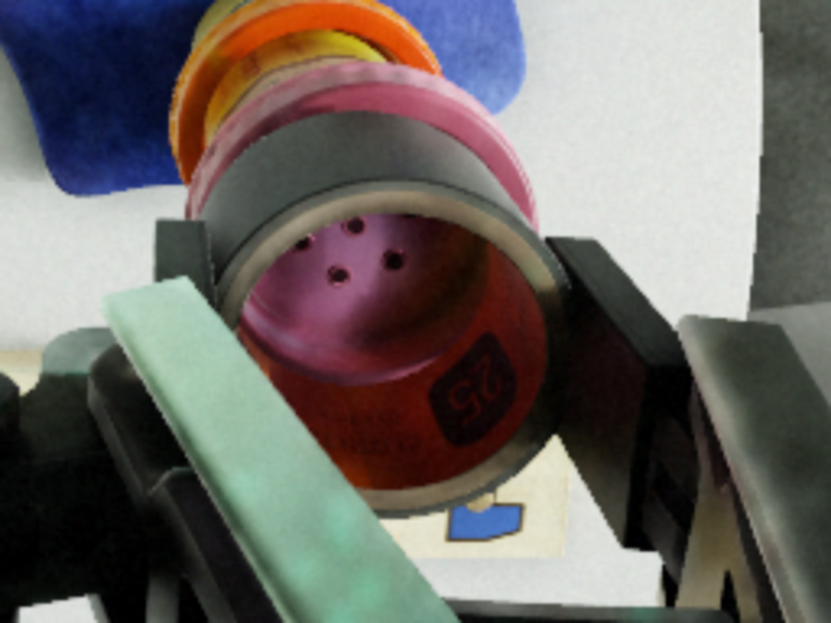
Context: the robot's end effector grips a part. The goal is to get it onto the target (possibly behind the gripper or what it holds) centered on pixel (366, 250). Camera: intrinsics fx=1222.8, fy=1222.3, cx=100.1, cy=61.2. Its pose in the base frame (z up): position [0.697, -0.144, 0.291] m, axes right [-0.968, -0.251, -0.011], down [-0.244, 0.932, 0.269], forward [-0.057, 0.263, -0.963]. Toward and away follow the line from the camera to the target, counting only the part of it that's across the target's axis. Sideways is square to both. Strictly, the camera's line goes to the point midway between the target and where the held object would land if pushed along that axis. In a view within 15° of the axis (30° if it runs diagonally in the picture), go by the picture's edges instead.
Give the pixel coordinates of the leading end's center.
x=354, y=265

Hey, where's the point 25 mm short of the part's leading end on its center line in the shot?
x=388, y=352

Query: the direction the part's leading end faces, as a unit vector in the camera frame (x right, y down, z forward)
[0.03, -0.26, 0.96]

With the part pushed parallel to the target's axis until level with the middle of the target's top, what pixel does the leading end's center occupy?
x=351, y=257

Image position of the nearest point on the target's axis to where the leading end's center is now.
x=369, y=258

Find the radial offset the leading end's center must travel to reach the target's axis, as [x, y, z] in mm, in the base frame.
[-1.7, -1.6, 0.0]

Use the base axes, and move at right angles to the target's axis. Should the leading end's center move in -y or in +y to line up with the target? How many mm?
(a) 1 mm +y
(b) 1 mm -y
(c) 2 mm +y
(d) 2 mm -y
d

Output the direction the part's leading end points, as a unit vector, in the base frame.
[-0.02, 0.00, -1.00]

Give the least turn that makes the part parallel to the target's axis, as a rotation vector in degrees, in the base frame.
[0, -1, 0]

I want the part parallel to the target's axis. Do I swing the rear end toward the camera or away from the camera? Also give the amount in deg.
Away, 0.9°

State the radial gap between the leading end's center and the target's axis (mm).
2 mm
